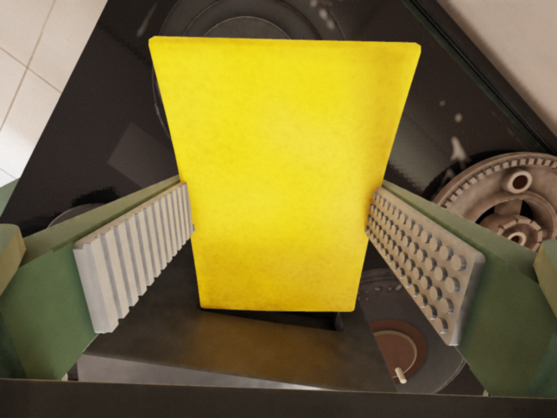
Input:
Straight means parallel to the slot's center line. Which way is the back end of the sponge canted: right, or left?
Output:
It's canted left.

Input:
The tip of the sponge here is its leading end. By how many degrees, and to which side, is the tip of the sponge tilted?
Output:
7° to the right

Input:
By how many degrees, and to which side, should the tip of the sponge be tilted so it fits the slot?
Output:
7° to the left

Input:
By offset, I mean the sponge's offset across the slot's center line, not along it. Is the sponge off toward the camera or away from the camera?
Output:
toward the camera

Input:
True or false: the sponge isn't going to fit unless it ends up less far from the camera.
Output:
False

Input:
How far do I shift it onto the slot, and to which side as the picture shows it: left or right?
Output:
1.8 mm to the left

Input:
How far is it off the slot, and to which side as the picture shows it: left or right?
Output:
1.8 mm to the right

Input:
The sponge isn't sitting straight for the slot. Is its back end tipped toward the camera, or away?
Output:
Toward

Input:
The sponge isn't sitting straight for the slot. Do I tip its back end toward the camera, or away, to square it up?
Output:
Away

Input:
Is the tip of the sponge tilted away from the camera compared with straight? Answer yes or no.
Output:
yes
